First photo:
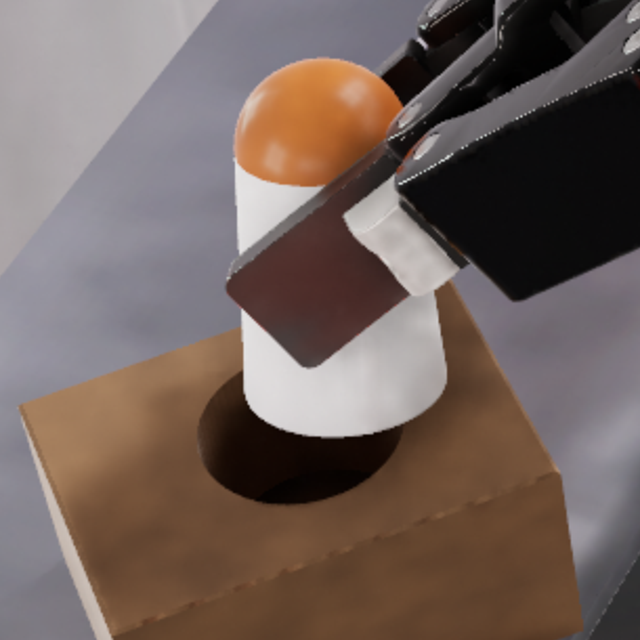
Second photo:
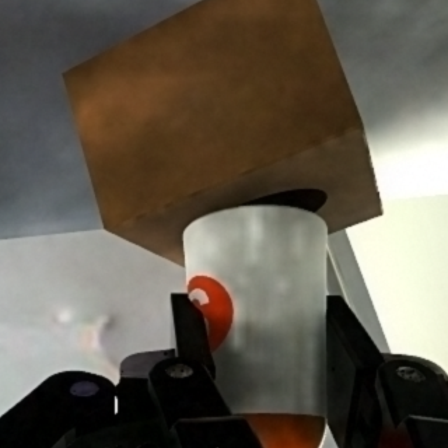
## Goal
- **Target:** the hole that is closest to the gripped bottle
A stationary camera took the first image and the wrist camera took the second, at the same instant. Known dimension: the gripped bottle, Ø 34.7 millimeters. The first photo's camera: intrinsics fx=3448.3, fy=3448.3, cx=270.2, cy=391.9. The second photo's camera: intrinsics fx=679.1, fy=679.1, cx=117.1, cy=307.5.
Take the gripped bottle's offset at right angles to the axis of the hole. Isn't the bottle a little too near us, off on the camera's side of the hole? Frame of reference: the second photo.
Yes
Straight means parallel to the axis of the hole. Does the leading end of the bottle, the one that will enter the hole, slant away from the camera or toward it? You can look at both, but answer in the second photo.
away
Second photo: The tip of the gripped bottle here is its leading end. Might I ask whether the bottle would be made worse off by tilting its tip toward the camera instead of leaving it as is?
No
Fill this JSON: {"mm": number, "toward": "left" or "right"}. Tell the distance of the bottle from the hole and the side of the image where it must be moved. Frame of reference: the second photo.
{"mm": 2.0, "toward": "right"}
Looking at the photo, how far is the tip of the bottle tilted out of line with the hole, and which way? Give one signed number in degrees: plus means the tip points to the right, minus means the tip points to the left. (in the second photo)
14°
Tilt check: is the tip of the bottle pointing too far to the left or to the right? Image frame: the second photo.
right
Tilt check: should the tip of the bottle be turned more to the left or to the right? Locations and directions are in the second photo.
left
